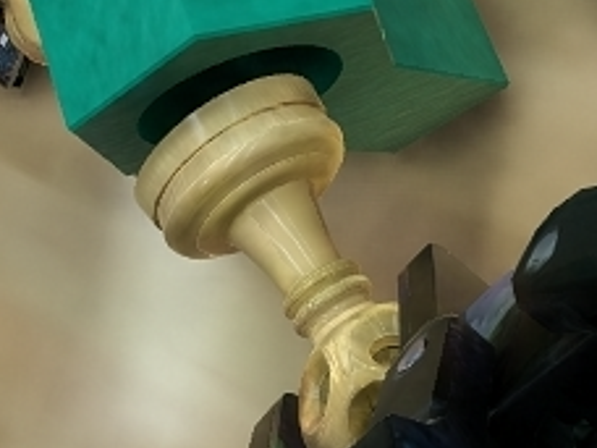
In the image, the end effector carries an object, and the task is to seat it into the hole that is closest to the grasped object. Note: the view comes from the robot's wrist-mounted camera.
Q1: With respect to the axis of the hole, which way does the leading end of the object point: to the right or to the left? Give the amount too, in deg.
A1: left, 14°

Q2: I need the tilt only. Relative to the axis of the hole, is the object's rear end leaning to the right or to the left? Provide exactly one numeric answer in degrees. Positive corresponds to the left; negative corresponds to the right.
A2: -14

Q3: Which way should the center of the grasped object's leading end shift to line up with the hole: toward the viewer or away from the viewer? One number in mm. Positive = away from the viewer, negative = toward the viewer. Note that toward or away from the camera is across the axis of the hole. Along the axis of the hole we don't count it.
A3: -3

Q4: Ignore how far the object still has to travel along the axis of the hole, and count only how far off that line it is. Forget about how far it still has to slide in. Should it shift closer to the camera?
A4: Yes

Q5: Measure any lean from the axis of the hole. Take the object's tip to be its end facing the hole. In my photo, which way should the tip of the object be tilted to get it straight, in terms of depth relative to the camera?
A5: Toward the camera

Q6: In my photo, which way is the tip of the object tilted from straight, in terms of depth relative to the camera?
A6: Away from the camera
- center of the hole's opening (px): (240, 99)
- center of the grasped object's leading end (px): (226, 146)
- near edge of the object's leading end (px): (206, 103)
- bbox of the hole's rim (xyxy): [137, 45, 342, 147]
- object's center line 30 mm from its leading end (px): (340, 312)
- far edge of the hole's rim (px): (251, 132)
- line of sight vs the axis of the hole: 69°
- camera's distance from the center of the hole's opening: 19.5 cm
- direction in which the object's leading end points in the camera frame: [-0.50, -0.72, 0.48]
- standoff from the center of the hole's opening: 5 mm
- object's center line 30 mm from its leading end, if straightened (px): (294, 342)
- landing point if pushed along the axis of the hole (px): (215, 115)
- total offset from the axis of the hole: 5 mm
